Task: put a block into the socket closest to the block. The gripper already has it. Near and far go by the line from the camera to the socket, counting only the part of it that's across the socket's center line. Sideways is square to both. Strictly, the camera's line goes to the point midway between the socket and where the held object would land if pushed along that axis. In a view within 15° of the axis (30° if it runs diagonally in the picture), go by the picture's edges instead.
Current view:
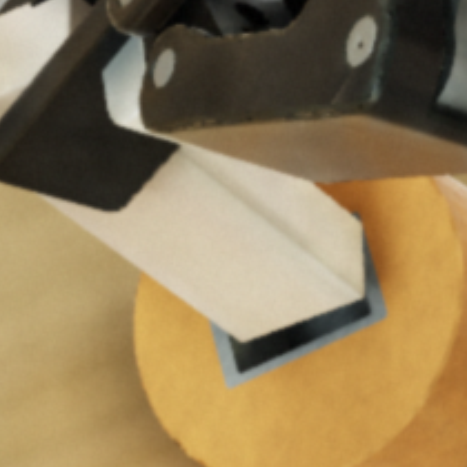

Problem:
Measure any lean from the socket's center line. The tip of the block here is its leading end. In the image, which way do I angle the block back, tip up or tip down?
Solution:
Tip up
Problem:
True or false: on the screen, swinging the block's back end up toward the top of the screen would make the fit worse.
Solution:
True
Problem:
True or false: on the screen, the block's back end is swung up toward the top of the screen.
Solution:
True
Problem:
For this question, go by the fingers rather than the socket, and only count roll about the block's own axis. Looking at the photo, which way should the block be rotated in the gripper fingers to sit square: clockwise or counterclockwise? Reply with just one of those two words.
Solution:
counterclockwise
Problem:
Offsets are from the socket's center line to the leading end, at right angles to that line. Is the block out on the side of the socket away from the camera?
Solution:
No
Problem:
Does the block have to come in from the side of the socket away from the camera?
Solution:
No
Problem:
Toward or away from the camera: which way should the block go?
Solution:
Away from the camera
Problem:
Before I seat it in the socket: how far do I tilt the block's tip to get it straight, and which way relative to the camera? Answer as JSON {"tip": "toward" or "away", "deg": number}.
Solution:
{"tip": "away", "deg": 11.9}
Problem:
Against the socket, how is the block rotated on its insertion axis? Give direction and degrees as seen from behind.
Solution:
Clockwise 6.6°
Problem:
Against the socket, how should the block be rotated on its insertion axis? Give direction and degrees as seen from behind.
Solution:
Anticlockwise 6.6°
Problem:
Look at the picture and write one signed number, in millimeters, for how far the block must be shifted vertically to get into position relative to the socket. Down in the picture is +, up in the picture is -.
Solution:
+3.0 mm
